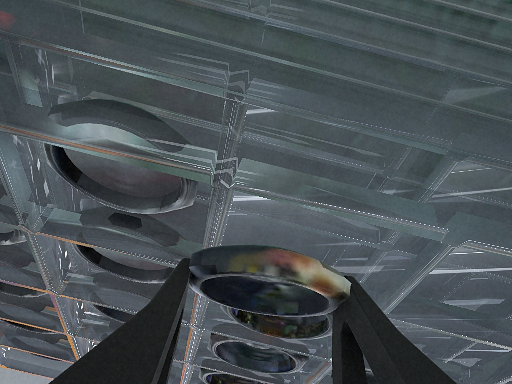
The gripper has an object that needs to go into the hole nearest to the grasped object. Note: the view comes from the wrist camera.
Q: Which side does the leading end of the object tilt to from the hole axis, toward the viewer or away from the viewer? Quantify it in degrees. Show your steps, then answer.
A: If it were straight, the object would be seen about 62° from end-on
It's seen about 72° from end-on
Its tail end leans 72 - 62 = 10° away from the viewer, so its leading end points toward the viewer
Final answer: 10° toward
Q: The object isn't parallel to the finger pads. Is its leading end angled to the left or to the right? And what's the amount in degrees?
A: 1° right
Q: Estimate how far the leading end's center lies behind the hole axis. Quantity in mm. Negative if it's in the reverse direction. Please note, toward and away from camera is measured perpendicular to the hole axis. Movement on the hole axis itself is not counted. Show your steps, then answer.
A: Leading end at (268, 264), hole at (312, 257)
Gap along the axis ≈ 6.9 mm
Pushed straight in, it lands at (272, 246)
Its miss has a component of 3.5 px toward the viewer
Scale that way ≈ 1.49 px/mm
Offset = 3.5 / 1.49 = 2.3 mm
Final answer: -2.3
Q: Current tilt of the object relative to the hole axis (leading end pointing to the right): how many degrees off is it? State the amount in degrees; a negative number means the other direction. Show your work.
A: Leading end at (268, 264)
10 mm back along its center line: (264, 294)
If it were straight, that would be at (263, 291)
The difference has a component of 1.6 px to the right
At about 3.13 px/mm, that's 1.6 / 3.13 = 0.5 mm
Its tail end leans asin(0.5 / 10) = 3° that way, so its leading end points to the left
Final answer: -3
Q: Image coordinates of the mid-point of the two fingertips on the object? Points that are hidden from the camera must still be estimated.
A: (265, 280)
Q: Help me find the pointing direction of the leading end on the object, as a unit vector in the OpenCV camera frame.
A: [0.14, -0.89, 0.44]
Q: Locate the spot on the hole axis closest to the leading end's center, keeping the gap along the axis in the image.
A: (309, 275)
